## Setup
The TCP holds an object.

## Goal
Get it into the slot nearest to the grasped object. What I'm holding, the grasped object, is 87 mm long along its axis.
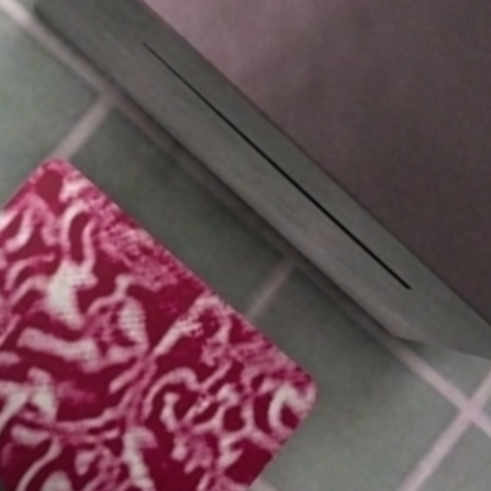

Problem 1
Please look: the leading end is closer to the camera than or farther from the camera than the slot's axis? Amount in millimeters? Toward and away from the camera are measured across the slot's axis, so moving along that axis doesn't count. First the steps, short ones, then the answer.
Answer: Leading end at [193, 272], slot at [279, 169]
Gap along the axis ≈ 21.5 mm
Pushed straight in, it lands at [281, 167]
Its miss has a component of 2.8 px closer to the camera
Scale that way ≈ 1.63 px/mm
Offset = 2.8 / 1.63 = 1.7 mm
Final answer: 1.7 mm closer

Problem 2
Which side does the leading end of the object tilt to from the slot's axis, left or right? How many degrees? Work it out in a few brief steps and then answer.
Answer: Leading end at [193, 272]
30 mm back along its center line: [65, 426]
If it were straight, that would be at [64, 425]
The difference has a component of 1.5 px right
At about 6.74 px/mm, that's 1.5 / 6.74 = 0.2 mm
Its rear end leans asin(0.2 / 30) = 0° that way
Final answer: 0°

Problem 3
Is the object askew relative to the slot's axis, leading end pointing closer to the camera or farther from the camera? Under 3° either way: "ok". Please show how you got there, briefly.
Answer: Leading end at [193, 272]
30 mm back along its center line: [65, 426]
If it were straight, that would be at [64, 425]
The difference has a component of 0.5 px closer to the camera
At about 0.57 px/mm, that's 0.5 / 0.57 = 0.9 mm
Its rear end leans asin(0.9 / 30) = 2° that way, so its leading end points farther from the camera
Final answer: ok
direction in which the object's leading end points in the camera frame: [0.64, -0.75, 0.16]
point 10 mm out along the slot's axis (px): [239, 217]
